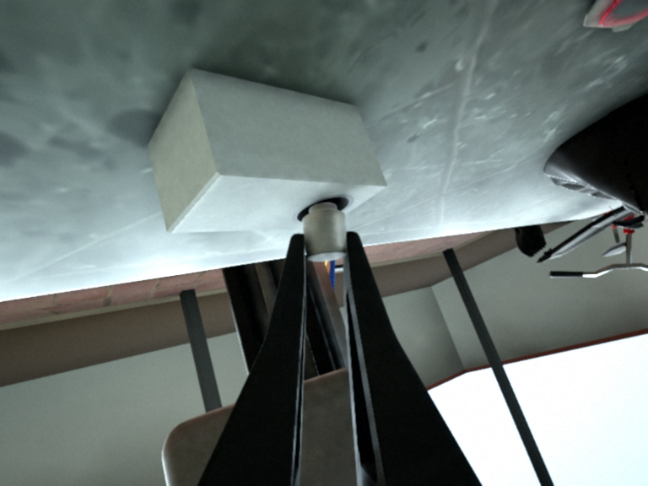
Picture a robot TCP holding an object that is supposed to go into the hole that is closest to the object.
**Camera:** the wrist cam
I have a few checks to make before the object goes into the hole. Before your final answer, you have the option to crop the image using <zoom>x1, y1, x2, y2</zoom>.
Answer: <zoom>280, 160, 400, 280</zoom>
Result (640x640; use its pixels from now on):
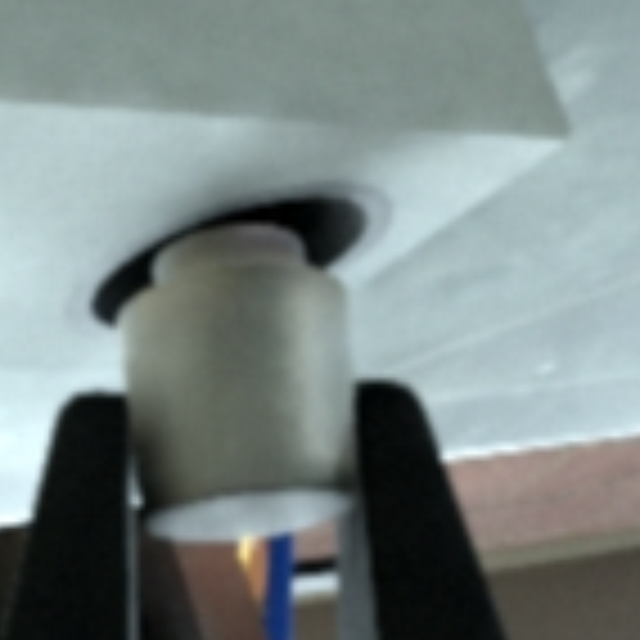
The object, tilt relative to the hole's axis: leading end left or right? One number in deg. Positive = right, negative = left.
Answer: 11
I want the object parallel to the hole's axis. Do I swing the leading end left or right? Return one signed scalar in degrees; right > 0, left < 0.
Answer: -11
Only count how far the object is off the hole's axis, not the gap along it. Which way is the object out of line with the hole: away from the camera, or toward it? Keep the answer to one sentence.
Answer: It is out of line toward the camera.
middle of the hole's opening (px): [229, 266]
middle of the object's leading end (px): [227, 249]
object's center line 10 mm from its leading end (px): [248, 429]
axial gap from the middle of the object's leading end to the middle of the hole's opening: 1.3 mm
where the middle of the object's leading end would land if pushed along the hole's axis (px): [219, 226]
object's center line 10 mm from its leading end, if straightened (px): [285, 421]
